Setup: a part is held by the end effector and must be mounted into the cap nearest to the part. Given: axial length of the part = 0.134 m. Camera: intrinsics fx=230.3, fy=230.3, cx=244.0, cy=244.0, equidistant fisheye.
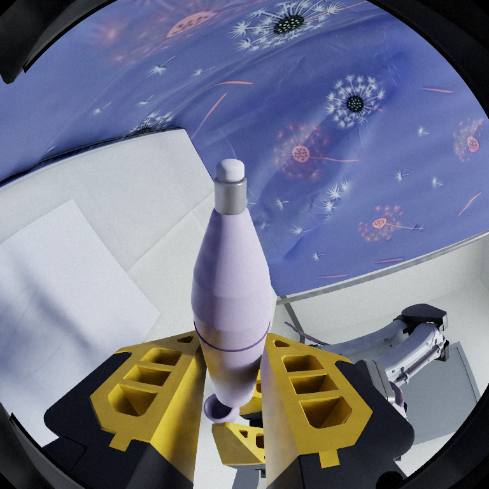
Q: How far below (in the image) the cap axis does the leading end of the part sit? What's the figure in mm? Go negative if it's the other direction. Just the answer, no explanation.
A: -4
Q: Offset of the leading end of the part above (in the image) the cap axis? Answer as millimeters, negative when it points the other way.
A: 4
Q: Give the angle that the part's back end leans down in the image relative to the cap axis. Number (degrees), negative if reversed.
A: 7
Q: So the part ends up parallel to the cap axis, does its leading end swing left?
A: no
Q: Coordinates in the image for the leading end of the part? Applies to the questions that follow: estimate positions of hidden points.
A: [234, 396]
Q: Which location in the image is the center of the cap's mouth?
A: [218, 406]
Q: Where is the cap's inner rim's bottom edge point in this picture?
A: [217, 419]
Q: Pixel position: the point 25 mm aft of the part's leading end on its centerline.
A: [234, 384]
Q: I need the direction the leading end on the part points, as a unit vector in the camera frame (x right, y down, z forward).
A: [-0.03, 0.79, 0.61]
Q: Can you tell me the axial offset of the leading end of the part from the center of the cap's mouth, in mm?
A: 5
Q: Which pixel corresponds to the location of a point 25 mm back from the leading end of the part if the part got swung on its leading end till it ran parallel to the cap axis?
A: [221, 380]
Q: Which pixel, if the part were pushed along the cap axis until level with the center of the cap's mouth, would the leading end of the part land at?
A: [236, 399]
